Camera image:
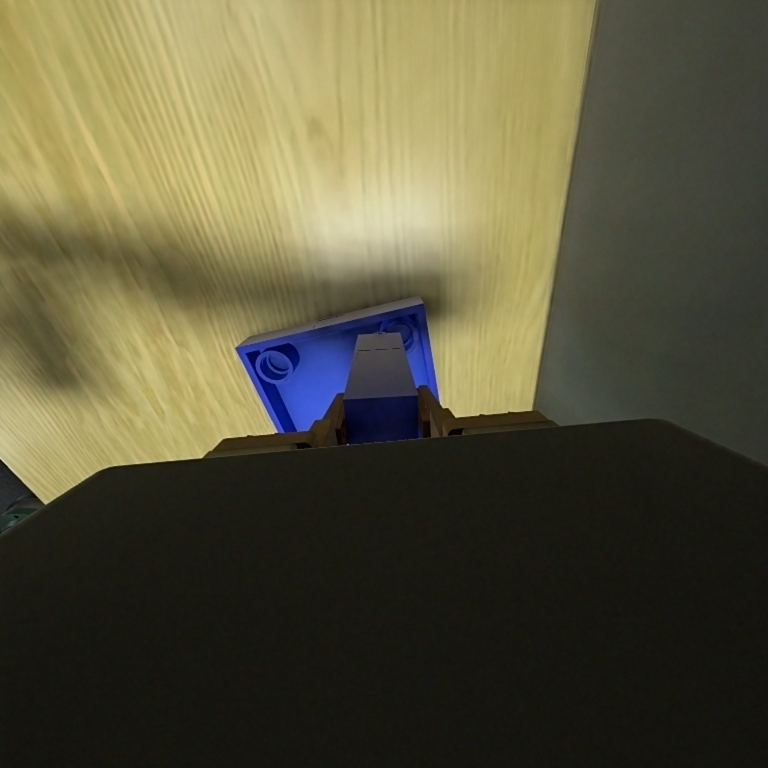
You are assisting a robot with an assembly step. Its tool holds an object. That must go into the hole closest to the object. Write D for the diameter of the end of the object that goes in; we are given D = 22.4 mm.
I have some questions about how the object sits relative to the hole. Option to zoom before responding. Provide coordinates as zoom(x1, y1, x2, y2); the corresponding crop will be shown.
zoom(310, 300, 420, 410)
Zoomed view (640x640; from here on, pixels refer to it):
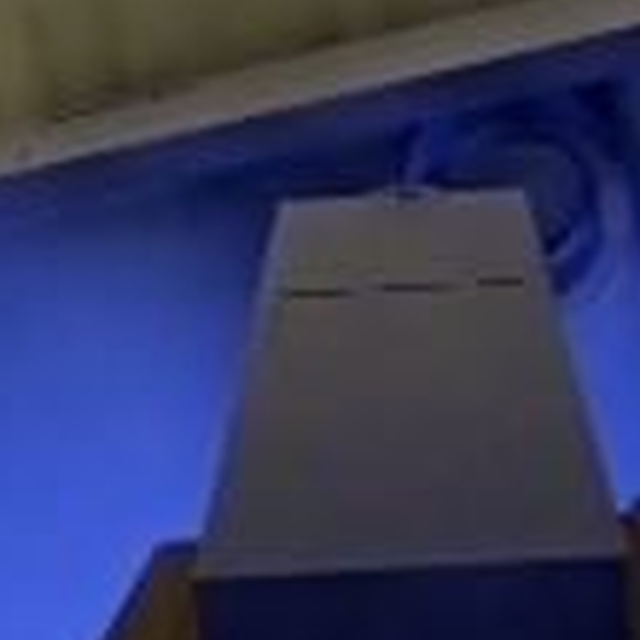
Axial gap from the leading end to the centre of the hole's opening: 9.7 mm

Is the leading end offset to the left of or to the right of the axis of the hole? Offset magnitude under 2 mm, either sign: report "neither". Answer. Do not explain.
Left

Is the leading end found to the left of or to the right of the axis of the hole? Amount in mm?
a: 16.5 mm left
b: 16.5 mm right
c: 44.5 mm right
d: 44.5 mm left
a
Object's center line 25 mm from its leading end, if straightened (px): (408, 321)
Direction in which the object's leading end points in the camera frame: [-0.02, -0.41, 0.91]
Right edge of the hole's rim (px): (606, 215)
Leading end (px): (406, 253)
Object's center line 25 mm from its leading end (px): (407, 310)
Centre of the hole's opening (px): (521, 227)
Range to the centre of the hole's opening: 24.0 cm
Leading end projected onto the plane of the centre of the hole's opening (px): (405, 230)

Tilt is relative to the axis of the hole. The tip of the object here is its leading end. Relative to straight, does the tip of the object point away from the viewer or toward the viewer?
away

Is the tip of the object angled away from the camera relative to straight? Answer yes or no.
yes
